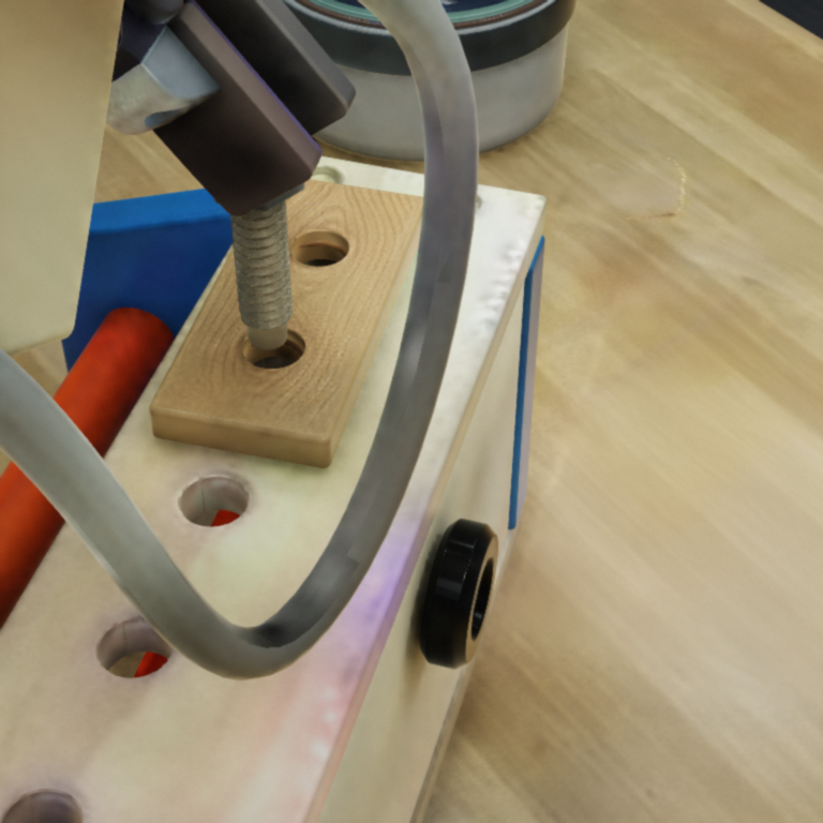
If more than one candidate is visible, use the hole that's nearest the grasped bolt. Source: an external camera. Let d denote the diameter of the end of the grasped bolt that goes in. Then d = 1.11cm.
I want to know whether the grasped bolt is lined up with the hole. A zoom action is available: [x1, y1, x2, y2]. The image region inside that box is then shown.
[120, 220, 390, 490]
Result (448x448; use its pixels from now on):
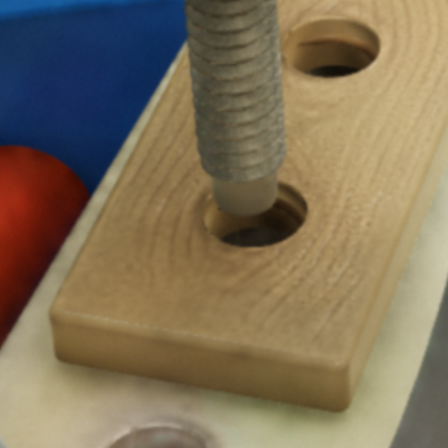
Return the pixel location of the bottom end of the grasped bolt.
(245, 197)
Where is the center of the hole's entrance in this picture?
(254, 211)
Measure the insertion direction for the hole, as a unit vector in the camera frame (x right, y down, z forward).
[-0.01, 0.72, 0.69]
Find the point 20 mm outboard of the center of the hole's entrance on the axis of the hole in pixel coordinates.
(246, 94)
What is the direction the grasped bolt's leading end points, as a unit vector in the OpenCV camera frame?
[0.00, 0.71, 0.70]
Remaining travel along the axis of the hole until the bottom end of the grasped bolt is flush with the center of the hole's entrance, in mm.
6 mm
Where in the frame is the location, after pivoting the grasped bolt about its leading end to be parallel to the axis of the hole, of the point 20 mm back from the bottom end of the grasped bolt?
(237, 77)
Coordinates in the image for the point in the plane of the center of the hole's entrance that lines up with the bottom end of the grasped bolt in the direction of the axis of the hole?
(248, 232)
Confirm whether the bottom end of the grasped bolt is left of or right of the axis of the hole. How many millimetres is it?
1 mm left
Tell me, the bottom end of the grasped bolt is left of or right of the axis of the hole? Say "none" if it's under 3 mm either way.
none
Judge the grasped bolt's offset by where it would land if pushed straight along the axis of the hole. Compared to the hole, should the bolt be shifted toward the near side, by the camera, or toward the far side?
Toward the far side, 4 mm.
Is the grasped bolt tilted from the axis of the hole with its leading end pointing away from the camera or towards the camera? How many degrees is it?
1 deg away
